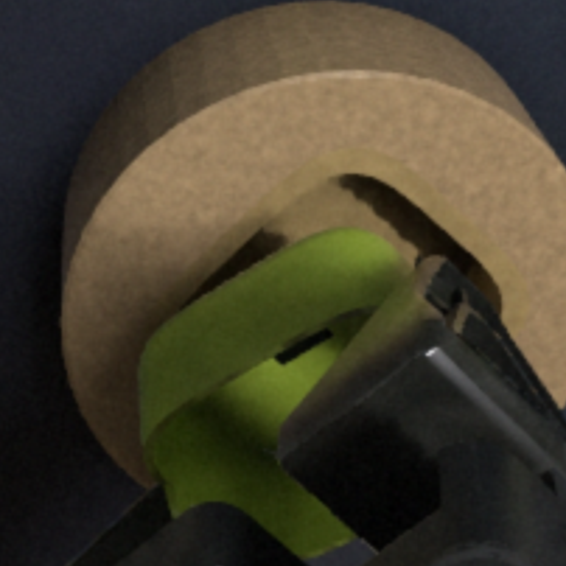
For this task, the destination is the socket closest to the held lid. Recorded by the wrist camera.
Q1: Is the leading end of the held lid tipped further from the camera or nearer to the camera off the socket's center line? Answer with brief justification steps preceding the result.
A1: If it were straight, the held lid would be seen about 34° from end-on
It's seen about 46° from end-on
Its rear end leans 46 - 34 = 12° further from the camera, so its leading end points nearer to the camera
=> nearer

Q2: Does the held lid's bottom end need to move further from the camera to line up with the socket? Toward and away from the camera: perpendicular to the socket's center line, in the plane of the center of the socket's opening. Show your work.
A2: Leading end at (300, 338), socket at (336, 325)
Gap along the axis ≈ 13.0 mm
Pushed straight in, it lands at (289, 294)
Its miss has a component of 42.3 px nearer to the camera
Scale that way ≈ 5.23 px/mm
Offset = 42.3 / 5.23 = 8.1 mm
=> yes

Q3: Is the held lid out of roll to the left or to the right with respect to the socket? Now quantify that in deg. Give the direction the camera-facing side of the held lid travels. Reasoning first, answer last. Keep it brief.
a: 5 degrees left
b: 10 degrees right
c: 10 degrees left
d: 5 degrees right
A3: Across its leading end, its midline runs from (193, 401) to (412, 271)
Matched to the socket, that would run from (207, 412) to (399, 259)
So it's rolled about 10° to the right
=> b

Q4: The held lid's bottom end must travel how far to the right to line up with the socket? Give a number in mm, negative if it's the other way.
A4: 6.0
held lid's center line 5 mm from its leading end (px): (307, 361)
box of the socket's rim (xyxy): [171, 174, 500, 462]
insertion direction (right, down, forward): [-0.10, -0.43, 0.90]
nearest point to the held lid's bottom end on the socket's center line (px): (349, 369)
